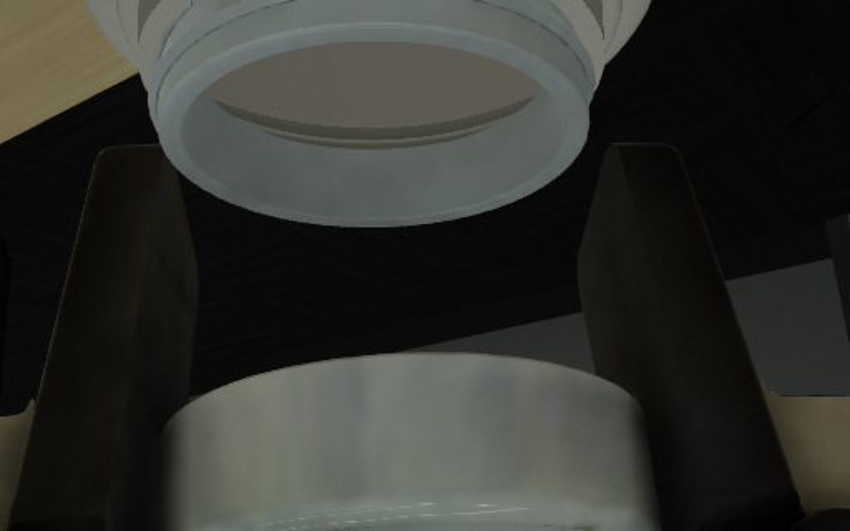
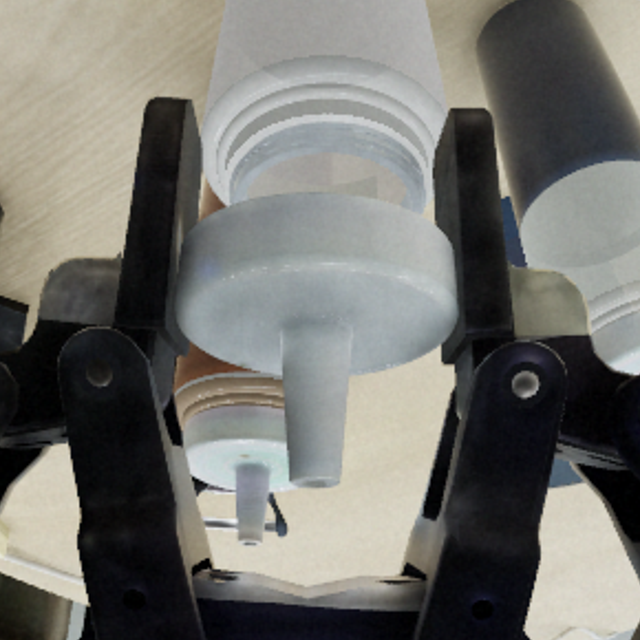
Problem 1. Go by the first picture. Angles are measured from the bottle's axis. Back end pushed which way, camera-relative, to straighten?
Away from the camera.

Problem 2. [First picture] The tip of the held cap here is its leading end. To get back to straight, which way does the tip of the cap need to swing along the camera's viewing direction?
Toward the camera

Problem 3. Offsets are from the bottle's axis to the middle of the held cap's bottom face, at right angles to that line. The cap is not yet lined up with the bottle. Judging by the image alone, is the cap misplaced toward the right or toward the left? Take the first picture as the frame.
Toward the right

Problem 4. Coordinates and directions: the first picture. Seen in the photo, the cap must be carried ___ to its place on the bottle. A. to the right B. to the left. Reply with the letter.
B

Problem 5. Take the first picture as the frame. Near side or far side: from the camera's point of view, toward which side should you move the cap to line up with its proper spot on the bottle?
Near side

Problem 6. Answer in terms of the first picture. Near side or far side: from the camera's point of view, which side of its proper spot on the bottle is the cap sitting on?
Far side

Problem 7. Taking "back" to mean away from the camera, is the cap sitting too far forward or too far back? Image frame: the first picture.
too far back
